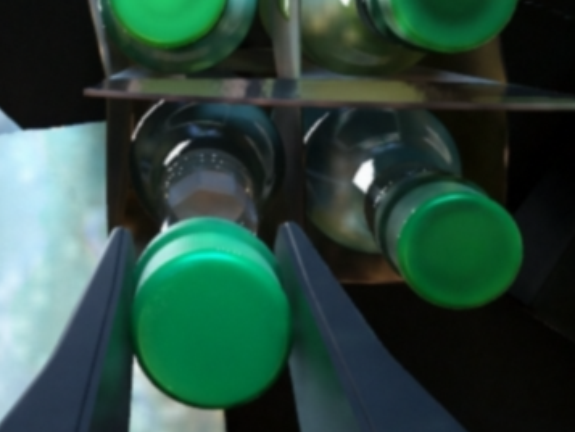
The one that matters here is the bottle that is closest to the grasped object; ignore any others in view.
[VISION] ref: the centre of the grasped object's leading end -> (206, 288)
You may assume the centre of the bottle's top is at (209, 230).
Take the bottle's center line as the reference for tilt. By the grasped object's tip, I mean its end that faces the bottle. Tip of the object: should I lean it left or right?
Right.
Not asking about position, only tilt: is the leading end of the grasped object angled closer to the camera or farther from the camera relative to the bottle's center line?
farther
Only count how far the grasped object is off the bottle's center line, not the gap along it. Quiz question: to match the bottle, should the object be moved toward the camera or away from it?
Toward it
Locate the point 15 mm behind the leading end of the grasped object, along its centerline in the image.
(210, 321)
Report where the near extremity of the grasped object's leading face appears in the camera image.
(204, 216)
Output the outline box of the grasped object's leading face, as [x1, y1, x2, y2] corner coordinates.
[134, 216, 280, 358]
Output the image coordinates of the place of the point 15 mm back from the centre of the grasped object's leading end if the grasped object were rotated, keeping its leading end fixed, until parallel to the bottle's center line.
(207, 324)
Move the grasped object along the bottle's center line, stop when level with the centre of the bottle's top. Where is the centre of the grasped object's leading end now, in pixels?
(205, 237)
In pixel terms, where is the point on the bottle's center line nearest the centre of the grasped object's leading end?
(211, 279)
